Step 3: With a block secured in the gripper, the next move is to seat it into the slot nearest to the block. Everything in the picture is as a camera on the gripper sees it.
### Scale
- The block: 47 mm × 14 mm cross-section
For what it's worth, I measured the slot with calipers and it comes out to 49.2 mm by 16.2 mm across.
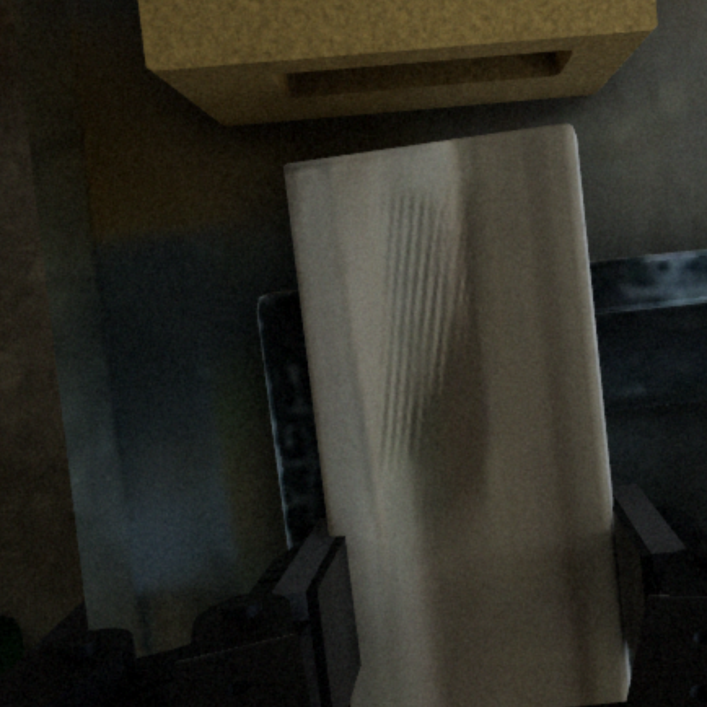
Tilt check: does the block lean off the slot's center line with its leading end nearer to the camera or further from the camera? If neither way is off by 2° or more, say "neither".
neither

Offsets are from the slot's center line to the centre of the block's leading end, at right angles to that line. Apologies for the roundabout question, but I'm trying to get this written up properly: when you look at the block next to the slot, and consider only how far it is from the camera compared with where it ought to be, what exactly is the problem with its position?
It's too close to the camera

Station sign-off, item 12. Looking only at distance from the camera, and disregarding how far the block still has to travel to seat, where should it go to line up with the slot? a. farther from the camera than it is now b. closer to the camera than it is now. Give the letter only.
a

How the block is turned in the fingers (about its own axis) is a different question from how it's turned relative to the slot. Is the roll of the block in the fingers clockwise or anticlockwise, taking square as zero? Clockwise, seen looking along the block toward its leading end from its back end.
Anticlockwise

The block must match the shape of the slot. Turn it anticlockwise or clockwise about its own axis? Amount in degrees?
Clockwise, 14.4°

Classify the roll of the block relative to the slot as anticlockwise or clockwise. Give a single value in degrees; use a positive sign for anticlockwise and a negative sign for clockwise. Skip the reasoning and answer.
14.4

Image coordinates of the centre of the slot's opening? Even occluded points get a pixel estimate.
(424, 75)

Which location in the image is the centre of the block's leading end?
(430, 149)

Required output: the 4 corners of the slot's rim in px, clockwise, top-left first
(269, 74), (575, 49), (558, 75), (287, 98)

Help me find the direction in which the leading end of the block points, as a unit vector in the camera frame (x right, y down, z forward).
[-0.11, -0.99, -0.06]

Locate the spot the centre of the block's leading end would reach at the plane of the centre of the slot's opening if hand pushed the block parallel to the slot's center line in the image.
(422, 65)

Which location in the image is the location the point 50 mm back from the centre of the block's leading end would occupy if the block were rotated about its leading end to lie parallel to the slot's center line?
(460, 449)
